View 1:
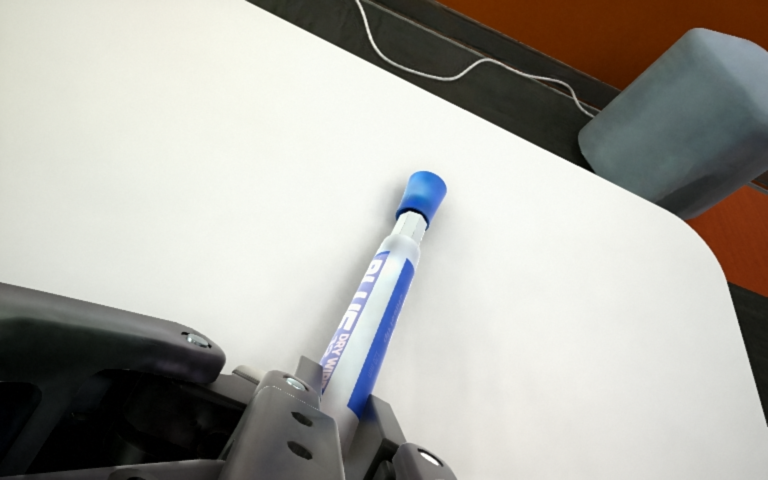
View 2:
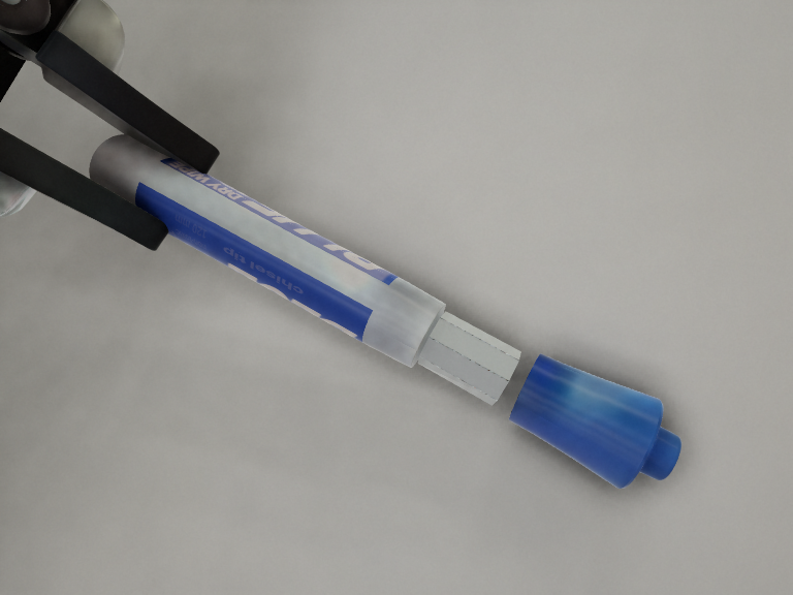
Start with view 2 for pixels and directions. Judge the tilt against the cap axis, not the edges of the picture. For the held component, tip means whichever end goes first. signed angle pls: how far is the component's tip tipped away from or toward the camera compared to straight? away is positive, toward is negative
+11°
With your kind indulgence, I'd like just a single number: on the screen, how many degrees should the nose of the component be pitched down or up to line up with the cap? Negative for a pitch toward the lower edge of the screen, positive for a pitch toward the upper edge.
+2°
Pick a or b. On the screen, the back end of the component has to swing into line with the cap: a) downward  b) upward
a
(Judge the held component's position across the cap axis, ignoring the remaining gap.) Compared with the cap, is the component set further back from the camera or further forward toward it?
Further forward
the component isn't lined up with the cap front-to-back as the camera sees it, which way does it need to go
back, away from the camera
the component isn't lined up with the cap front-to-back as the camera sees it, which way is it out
forward, toward the camera
